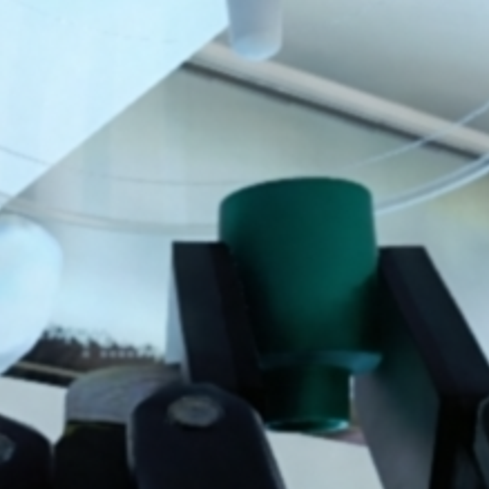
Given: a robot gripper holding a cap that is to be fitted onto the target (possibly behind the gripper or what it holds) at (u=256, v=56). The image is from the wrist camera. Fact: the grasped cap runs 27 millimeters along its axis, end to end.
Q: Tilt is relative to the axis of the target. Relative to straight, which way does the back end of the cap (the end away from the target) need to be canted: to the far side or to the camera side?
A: Camera side
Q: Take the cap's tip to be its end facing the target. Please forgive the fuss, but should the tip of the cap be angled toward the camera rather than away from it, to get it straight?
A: No
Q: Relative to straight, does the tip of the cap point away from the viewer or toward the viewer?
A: toward
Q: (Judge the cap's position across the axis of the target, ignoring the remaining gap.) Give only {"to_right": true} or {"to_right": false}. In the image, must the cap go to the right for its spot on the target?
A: {"to_right": false}
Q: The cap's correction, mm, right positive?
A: -3.7 mm
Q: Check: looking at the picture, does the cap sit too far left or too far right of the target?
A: Too far right
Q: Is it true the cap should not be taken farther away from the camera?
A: Yes
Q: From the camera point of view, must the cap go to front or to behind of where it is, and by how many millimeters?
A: To front, 4.3 mm
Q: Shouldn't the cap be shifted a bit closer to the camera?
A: Yes
